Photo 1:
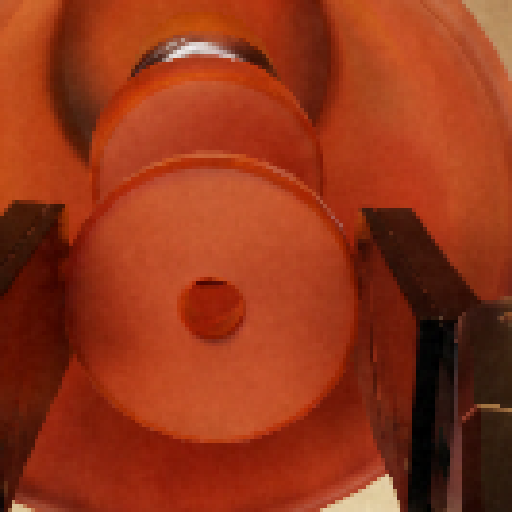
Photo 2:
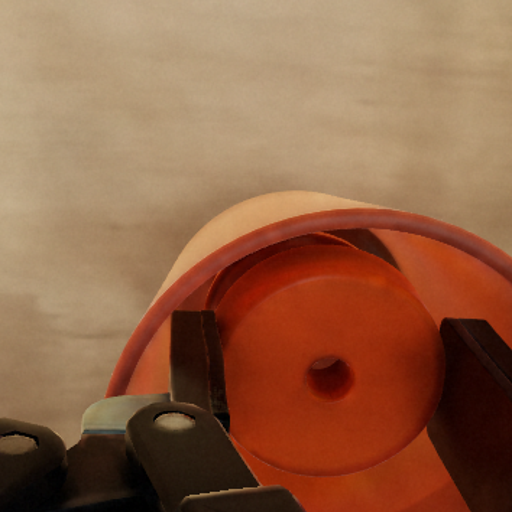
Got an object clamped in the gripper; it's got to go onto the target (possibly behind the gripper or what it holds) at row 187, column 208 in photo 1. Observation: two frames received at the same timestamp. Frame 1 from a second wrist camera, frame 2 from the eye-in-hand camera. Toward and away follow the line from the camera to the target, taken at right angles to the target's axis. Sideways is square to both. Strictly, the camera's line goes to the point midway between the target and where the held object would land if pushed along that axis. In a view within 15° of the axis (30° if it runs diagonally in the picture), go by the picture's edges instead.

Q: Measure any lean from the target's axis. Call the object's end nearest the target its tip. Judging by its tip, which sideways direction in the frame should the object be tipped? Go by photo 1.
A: Left

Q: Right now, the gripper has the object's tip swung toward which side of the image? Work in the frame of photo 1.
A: Right

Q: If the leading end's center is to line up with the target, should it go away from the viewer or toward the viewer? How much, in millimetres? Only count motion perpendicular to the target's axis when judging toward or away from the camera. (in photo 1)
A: 4.3 mm toward

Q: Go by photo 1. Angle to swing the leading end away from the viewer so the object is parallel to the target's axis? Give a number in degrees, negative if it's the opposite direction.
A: -7

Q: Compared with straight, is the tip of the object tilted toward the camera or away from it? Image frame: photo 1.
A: The tip is tilted 7° away from the camera.
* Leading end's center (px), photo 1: [215, 288]
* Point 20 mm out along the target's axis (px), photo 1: [212, 238]
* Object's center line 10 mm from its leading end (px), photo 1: [213, 315]
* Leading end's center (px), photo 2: [318, 349]
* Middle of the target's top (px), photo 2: [300, 327]
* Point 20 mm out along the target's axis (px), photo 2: [313, 360]
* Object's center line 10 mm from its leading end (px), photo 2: [329, 376]
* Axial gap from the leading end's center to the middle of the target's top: 26.7 mm
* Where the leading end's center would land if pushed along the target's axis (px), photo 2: [301, 305]
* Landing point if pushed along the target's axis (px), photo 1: [209, 212]

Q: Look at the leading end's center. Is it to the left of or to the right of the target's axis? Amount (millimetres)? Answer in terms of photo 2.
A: 1.5 mm right
